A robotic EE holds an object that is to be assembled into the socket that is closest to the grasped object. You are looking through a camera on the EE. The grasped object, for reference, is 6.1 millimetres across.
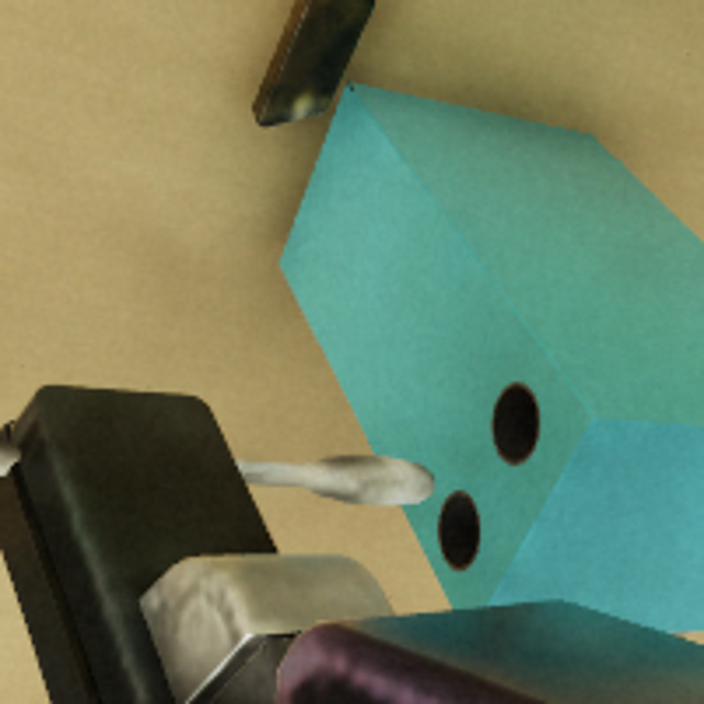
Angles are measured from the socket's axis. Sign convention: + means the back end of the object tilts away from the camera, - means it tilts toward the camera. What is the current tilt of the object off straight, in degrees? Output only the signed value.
-15

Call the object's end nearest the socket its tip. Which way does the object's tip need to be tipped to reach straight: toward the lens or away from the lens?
Toward the lens, by 15°.

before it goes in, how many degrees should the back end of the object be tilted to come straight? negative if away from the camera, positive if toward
-15°

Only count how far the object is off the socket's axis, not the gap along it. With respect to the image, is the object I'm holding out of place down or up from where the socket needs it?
up

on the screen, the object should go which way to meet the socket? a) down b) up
a

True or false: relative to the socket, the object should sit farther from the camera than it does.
True
